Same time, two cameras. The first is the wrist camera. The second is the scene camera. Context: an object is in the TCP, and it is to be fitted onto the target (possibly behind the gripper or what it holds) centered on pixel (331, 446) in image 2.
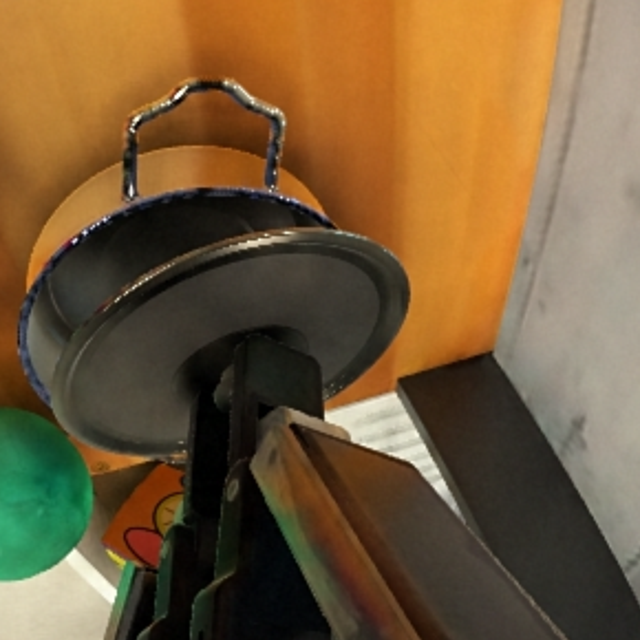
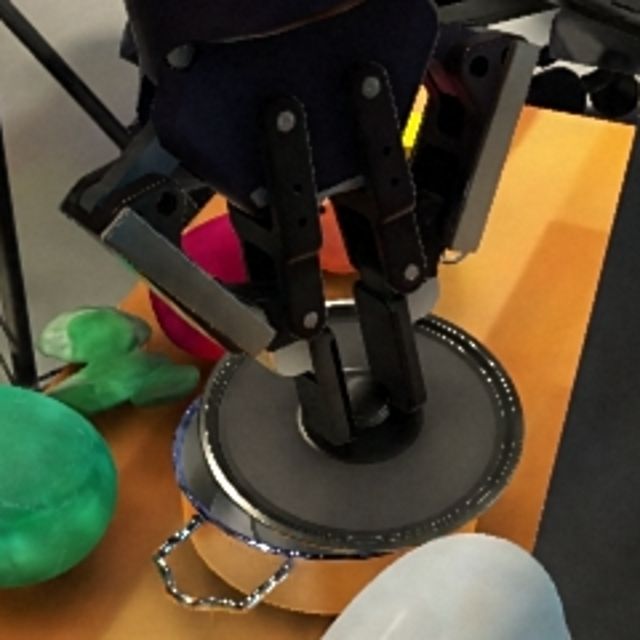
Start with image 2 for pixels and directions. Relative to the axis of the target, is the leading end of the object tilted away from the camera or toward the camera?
away

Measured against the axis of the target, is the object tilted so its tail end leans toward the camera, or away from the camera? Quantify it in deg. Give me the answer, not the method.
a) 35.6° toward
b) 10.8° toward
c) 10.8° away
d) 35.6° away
b

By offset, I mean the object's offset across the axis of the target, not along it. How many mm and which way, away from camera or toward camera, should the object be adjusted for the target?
1.4 mm away from the camera.
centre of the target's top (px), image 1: [198, 340]
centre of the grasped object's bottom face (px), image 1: [236, 359]
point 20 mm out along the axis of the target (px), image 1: [213, 396]
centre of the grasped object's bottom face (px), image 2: [359, 422]
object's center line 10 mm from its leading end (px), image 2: [361, 401]
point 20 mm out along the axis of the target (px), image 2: [332, 396]
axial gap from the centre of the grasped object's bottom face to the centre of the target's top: 11.5 mm
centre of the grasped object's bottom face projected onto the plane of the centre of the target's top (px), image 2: [358, 450]
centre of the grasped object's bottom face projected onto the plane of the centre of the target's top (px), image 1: [227, 328]

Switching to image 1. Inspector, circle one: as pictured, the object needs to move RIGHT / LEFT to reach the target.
Left
